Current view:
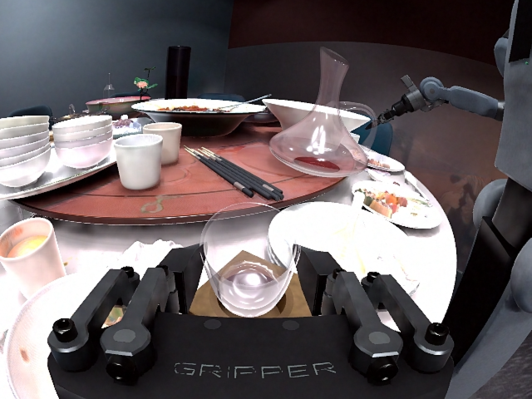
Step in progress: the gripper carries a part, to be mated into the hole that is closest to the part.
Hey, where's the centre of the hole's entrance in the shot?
(251, 295)
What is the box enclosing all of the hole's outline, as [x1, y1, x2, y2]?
[216, 272, 286, 324]
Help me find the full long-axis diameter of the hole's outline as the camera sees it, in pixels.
70 px
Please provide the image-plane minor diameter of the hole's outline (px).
51 px
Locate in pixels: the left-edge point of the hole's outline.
(217, 291)
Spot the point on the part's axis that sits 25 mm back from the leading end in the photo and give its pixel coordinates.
(249, 274)
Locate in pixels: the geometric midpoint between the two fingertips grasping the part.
(250, 247)
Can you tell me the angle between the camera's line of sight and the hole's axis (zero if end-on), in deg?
41.1 degrees
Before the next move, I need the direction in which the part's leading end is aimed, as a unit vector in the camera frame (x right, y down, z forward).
[-0.07, 0.66, 0.75]
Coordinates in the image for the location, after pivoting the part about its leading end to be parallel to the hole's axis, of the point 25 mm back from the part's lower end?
(251, 263)
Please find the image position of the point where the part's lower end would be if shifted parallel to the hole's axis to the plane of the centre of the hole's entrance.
(248, 295)
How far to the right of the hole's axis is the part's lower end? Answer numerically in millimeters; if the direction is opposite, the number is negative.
-2.7
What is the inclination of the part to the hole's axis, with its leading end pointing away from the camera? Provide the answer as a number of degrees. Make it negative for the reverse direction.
22.1
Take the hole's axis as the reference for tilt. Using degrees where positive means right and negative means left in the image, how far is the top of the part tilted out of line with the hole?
-1.6°
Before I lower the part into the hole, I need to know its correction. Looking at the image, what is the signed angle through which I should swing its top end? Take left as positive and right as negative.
-1.6°
